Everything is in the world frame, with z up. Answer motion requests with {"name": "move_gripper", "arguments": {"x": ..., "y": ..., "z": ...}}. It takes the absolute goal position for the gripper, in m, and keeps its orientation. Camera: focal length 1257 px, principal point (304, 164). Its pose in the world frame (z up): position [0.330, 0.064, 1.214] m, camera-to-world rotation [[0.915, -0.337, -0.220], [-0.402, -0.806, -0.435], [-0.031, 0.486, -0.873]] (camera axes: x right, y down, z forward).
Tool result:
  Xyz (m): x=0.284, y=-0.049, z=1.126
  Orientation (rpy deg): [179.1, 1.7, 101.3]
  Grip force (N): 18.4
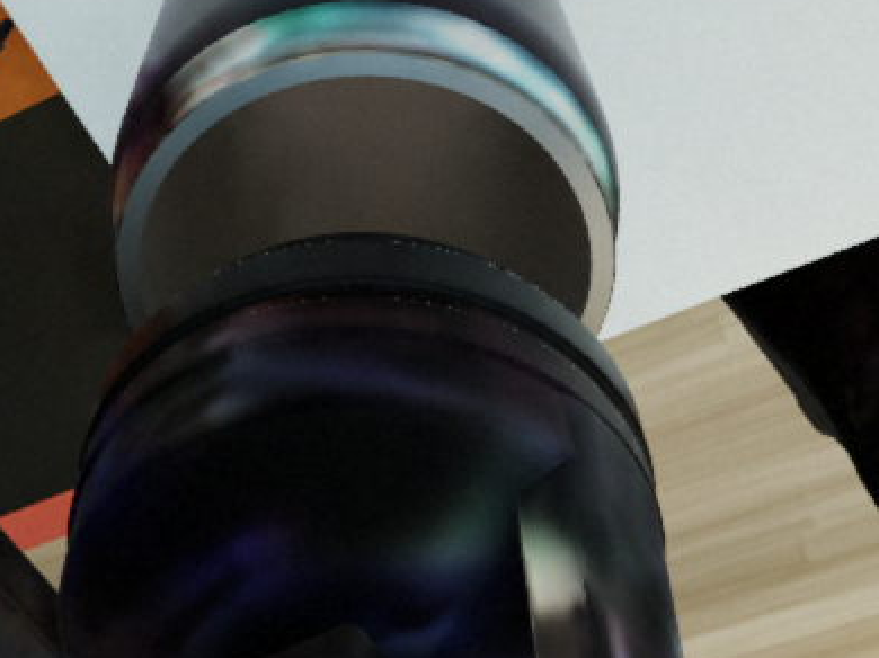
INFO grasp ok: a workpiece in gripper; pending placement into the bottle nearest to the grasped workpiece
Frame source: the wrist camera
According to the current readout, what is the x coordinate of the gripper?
0.284
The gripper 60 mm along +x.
{"name": "move_gripper", "arguments": {"x": 0.344, "y": -0.049, "z": 1.126}}
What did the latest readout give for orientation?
[179.1, 1.7, 101.3]
